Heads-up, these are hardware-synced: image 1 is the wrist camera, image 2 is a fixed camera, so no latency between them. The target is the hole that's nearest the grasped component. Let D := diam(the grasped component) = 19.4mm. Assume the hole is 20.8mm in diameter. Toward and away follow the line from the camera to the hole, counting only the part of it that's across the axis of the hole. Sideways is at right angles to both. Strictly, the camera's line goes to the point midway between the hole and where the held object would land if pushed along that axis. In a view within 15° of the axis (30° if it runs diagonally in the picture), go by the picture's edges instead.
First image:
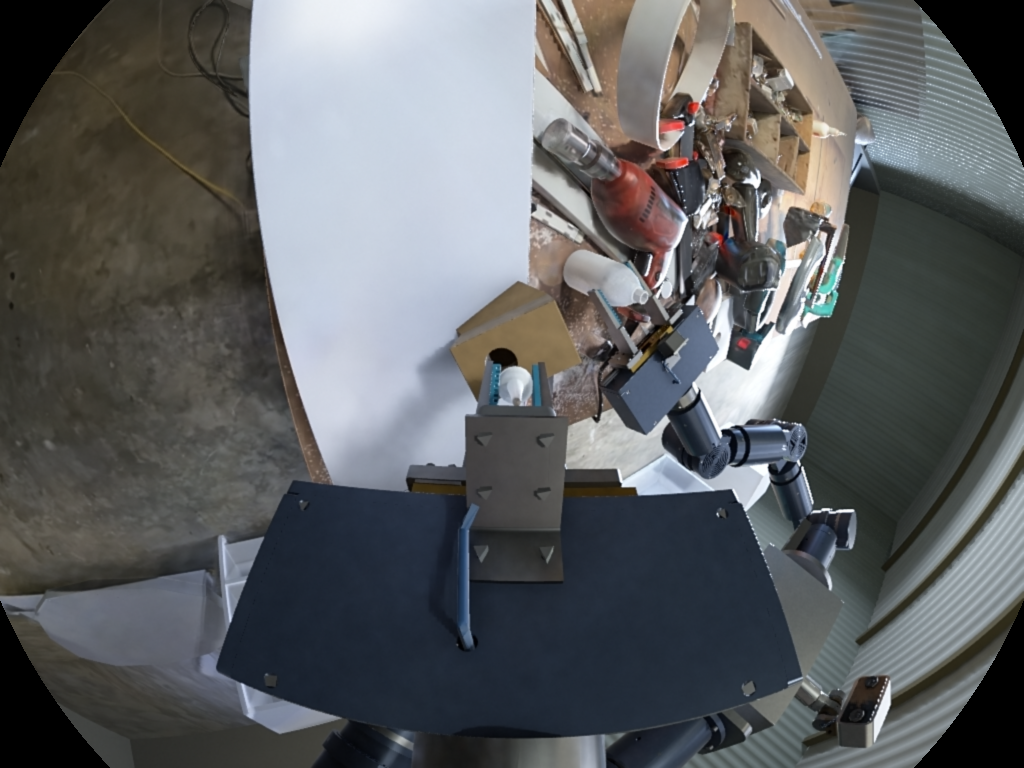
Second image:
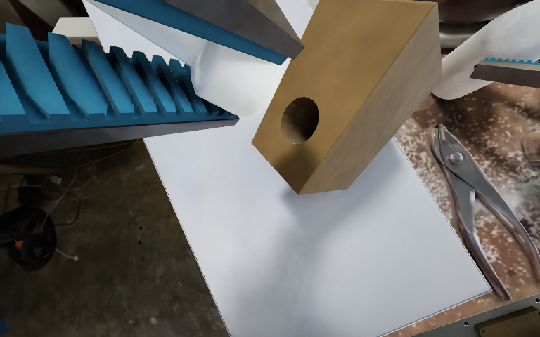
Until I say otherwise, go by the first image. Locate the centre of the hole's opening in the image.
(501, 363)
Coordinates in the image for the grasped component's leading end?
(514, 383)
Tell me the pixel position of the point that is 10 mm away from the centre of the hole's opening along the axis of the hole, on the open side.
(500, 367)
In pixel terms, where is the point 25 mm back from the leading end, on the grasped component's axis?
(515, 388)
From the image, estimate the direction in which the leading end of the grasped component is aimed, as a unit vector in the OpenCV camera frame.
[0.00, -0.10, 1.00]
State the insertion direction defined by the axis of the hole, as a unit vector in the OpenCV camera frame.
[0.01, -0.30, 0.95]
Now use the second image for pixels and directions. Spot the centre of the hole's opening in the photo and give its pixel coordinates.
(298, 120)
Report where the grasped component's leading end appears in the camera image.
(254, 85)
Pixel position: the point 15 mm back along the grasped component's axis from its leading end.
(202, 51)
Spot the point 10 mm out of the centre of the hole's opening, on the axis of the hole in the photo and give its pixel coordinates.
(283, 115)
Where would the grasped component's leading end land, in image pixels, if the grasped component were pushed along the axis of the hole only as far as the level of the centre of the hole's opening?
(316, 113)
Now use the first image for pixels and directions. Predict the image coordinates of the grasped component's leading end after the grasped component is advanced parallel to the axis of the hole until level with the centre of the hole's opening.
(515, 368)
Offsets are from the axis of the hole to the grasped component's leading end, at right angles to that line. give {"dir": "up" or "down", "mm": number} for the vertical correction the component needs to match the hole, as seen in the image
{"dir": "up", "mm": 3}
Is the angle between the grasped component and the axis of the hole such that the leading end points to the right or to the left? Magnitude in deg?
1° left
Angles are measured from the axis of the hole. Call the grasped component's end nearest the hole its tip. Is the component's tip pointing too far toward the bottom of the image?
Yes
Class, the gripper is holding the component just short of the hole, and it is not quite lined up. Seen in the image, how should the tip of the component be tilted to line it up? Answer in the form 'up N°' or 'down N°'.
up 12°
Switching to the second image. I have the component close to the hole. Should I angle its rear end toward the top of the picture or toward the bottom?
Bottom
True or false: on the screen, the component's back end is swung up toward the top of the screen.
True
